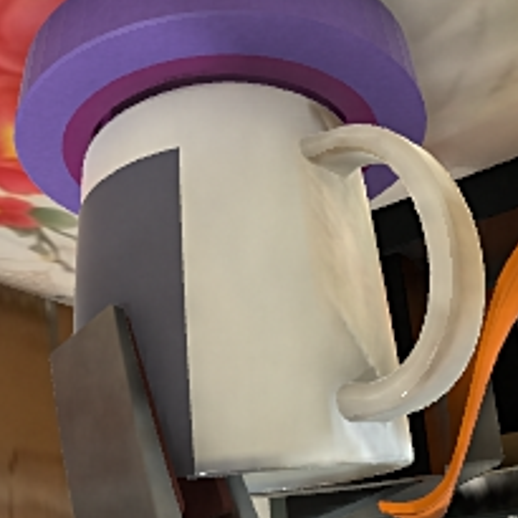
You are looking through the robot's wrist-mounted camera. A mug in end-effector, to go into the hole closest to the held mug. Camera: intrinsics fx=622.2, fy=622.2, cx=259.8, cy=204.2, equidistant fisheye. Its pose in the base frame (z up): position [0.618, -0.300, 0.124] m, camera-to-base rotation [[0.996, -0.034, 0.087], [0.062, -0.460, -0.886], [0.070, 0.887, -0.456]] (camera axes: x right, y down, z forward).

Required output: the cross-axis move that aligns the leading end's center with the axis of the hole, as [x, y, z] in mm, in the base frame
[0.6, -3.8, 0.0]

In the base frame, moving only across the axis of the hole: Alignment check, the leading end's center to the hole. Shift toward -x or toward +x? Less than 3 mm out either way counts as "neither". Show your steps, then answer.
Move to the right ≈ 0.5 mm, along [1.00, 0.03, 0.00]
Move away from the viewer ≈ 3.8 mm, along [0.03, -1.00, 0.00]
x: 0.5 × 1.0 + 3.8 × 0.03 = 0.6 mm
So: neither

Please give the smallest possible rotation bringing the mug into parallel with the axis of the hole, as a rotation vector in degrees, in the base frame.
[2, -1, 0]

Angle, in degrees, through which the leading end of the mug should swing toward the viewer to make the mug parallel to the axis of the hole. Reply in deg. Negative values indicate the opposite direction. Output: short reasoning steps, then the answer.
If it were straight, the mug would be seen about 59° from end-on
It's seen about 56° from end-on
Its tail end leans 59 - 56 = 3° toward the viewer, so its leading end points away from the viewer
So: 3
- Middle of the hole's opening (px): (221, 159)
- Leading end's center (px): (219, 161)
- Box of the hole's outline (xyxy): [87, 74, 354, 218]
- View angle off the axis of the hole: 58°
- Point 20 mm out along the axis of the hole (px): (224, 217)
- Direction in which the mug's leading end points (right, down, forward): [-0.09, -0.87, 0.49]
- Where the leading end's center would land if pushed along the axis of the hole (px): (219, 152)
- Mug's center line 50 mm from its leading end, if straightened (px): (228, 322)
